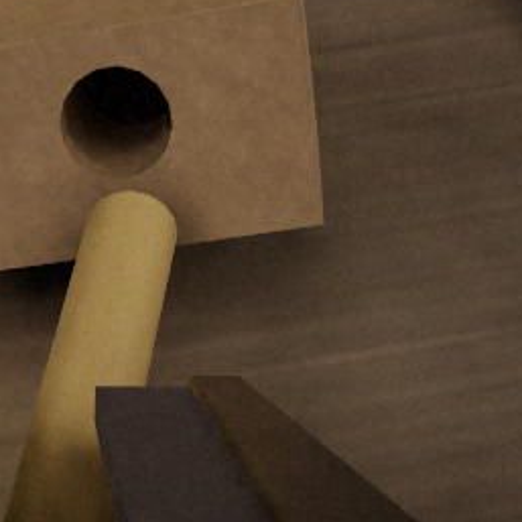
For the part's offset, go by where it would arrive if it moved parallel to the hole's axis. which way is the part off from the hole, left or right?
right
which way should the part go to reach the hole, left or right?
left
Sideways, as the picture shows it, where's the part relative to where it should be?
Too far right
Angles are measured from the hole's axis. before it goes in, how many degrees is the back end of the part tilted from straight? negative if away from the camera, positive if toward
-19.1°
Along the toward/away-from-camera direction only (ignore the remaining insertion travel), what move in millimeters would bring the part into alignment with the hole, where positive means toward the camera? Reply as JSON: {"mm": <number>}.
{"mm": 9}
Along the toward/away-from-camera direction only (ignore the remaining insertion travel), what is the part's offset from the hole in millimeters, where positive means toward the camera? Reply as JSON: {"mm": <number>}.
{"mm": -9}
